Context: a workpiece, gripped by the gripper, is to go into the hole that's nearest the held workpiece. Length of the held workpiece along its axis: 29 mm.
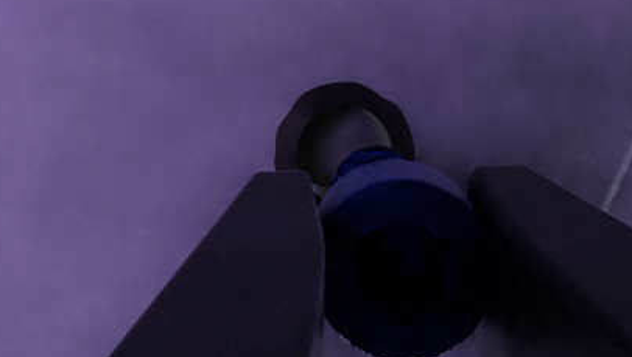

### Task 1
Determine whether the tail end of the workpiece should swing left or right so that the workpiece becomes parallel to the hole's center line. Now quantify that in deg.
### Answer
6.0° right

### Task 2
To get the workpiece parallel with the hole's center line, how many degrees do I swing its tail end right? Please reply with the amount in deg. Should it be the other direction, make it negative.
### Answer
+6.0

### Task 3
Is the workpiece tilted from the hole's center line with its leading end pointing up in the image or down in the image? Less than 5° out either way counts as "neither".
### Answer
neither

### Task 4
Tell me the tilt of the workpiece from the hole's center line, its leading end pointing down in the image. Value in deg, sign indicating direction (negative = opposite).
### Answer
-2.4

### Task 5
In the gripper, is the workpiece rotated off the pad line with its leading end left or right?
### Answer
Right

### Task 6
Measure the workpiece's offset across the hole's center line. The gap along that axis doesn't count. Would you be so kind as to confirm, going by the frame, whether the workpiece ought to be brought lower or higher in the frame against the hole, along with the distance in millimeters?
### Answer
Higher, 3.2 mm

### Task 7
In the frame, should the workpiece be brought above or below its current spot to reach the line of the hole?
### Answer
Above

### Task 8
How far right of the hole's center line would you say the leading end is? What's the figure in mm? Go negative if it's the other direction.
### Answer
+2.7

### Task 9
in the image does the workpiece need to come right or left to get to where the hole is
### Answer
left
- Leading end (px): (376, 190)
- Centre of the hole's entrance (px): (344, 154)
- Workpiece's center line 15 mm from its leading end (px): (386, 228)
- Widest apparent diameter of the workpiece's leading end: 94 px
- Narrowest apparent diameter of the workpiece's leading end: 91 px
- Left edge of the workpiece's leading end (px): (329, 190)
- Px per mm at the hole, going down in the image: 11.2

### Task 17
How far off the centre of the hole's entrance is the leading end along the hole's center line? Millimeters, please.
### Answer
Unclear from nearly end-on: probably 0 to 3 mm. A look from the side would help.
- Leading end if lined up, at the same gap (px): (346, 155)
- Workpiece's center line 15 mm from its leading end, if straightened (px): (406, 220)
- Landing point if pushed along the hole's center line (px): (375, 189)
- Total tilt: 6.5°
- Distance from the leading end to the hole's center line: 4.2 mm
